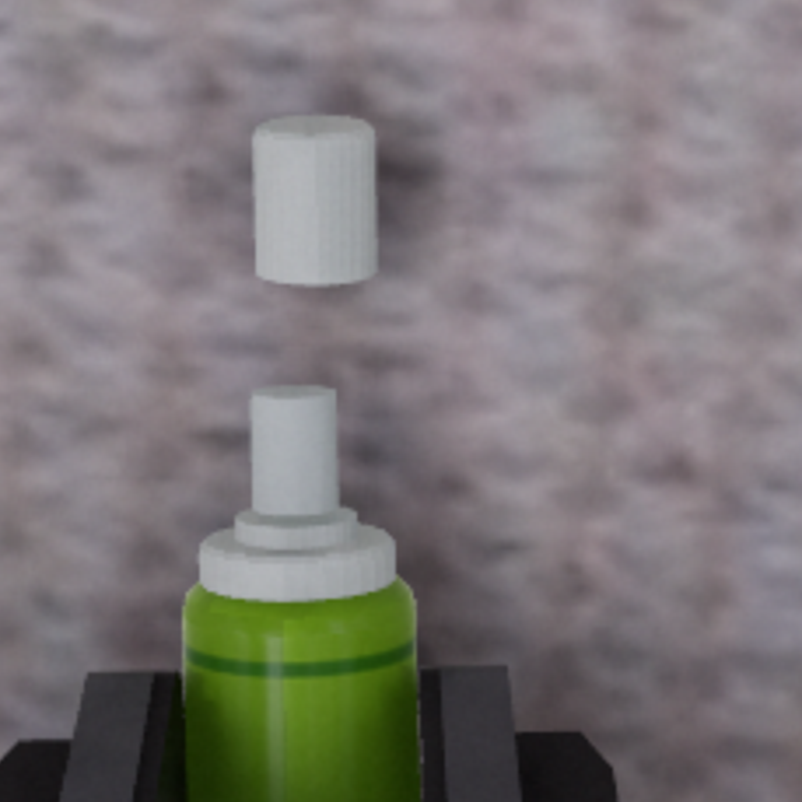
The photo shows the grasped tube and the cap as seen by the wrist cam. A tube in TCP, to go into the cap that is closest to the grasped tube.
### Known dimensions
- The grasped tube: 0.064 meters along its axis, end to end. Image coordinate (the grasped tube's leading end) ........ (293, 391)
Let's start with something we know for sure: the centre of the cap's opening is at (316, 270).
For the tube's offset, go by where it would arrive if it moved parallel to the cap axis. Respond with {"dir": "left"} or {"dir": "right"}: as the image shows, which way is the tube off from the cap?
{"dir": "left"}
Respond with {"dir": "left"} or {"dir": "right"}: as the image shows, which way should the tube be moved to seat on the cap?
{"dir": "right"}
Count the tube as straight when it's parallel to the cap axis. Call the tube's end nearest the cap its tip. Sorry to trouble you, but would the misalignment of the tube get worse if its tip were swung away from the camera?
Yes
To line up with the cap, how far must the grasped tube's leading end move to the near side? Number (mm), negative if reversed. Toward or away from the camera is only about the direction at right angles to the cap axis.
-5
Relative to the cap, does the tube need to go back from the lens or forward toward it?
Back from the lens, 5 mm.
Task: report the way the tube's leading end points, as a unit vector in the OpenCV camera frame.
[-0.03, -1.00, -0.07]
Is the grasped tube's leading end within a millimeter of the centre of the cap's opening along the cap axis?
no
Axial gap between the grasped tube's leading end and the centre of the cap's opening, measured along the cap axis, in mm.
8 mm
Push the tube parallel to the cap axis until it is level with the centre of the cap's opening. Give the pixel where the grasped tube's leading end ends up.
(291, 285)
